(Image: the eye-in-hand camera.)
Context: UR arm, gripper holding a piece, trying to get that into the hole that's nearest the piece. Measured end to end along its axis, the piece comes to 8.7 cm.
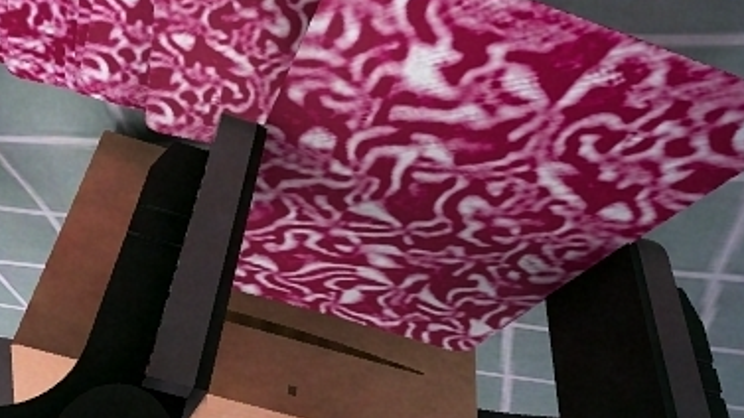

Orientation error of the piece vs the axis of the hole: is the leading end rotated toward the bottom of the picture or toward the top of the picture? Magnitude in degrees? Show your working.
Leading end at [332, 316]
50 mm back along its center line: [445, 193]
If it were straight, that would be at [446, 196]
The difference has a component of 2.3 px toward the top of the picture
At about 6.2 px/mm, that's 2.3 / 6.2 = 0.4 mm
Its rear end leans asin(0.4 / 50) = 0° that way
Answer: 0°
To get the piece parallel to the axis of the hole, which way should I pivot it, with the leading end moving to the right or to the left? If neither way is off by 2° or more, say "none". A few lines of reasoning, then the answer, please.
Leading end at [332, 316]
50 mm back along its center line: [445, 193]
If it were straight, that would be at [446, 196]
The difference has a component of 0.8 px to the left
At about 6.36 px/mm, that's 0.8 / 6.36 = 0.1 mm
Its rear end leans asin(0.1 / 50) = 0° that way
Answer: none
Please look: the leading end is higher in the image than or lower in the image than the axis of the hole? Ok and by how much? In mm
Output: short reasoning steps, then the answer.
Leading end at [332, 316], hole at [300, 335]
Gap along the axis ≈ 17.1 mm
Pushed straight in, it lands at [306, 343]
Its miss has a component of 7.6 px toward the bottom of the picture
Scale that way ≈ 4.71 px/mm
Offset = 7.6 / 4.71 = 1.6 mm
Answer: lower, 1.6 mm
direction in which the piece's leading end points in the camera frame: [-0.29, 0.62, 0.73]
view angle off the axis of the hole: 25°
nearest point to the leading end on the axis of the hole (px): [326, 307]
